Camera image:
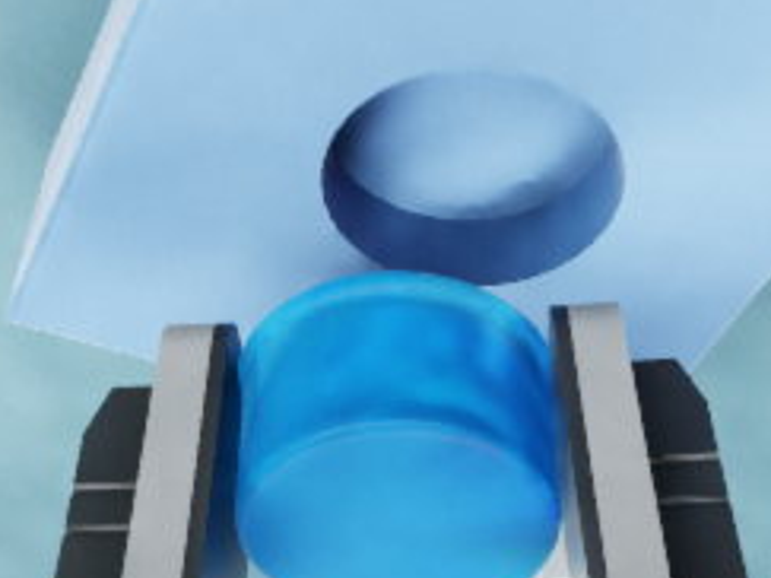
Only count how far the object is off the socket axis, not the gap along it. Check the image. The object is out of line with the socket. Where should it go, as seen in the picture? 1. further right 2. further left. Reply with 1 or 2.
1
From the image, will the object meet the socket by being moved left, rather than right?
No
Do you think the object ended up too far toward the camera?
No
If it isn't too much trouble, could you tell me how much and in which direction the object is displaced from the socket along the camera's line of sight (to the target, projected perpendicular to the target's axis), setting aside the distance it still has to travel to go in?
7 mm away from the camera
